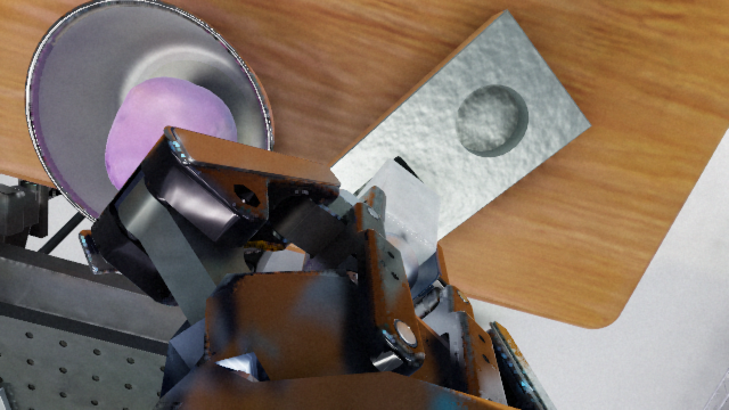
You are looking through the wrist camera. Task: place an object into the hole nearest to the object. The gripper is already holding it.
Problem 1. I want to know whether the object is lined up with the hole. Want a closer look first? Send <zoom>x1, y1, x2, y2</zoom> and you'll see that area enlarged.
<zoom>300, 100, 490, 290</zoom>
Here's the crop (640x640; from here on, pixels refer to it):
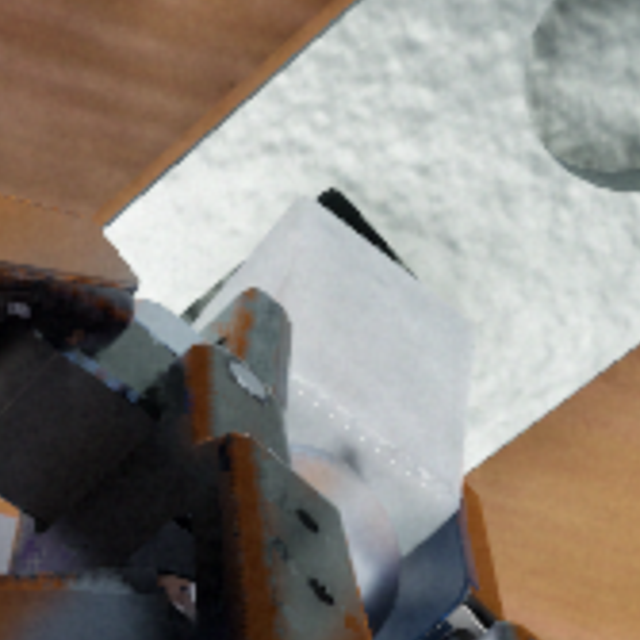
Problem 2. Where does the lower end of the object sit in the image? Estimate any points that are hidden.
[321, 341]
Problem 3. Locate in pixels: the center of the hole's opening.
[321, 338]
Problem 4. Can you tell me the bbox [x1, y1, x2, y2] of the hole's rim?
[163, 182, 480, 483]
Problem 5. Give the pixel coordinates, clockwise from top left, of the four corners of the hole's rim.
[163, 328], [333, 182], [480, 349], [309, 483]
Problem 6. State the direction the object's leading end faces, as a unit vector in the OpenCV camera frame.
[0.13, -0.37, 0.92]
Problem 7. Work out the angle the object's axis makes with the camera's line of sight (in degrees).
21.5°
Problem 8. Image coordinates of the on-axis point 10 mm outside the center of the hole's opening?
[322, 359]
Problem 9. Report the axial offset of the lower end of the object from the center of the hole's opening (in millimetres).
3.5 mm
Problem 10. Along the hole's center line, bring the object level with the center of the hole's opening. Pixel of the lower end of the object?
[320, 334]
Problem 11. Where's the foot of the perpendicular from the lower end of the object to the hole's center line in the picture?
[321, 346]
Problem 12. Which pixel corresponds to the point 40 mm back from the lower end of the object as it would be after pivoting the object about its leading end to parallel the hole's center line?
[326, 440]
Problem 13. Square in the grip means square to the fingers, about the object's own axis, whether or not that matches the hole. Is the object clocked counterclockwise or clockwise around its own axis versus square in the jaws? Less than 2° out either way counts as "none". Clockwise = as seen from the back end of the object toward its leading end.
counterclockwise
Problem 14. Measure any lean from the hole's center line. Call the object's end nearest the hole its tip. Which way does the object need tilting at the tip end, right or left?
Left
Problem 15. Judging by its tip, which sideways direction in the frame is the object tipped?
Right
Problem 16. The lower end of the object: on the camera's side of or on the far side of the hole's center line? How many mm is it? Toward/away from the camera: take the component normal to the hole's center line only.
camera's side, 0.8 mm
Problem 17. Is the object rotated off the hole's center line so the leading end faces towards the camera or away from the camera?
towards
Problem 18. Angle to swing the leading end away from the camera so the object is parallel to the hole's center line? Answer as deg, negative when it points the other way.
2.4
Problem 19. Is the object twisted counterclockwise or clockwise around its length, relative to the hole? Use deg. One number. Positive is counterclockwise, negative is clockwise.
10.8
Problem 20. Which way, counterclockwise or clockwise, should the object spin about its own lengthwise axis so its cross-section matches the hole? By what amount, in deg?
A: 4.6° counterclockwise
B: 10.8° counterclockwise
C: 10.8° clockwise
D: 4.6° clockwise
C
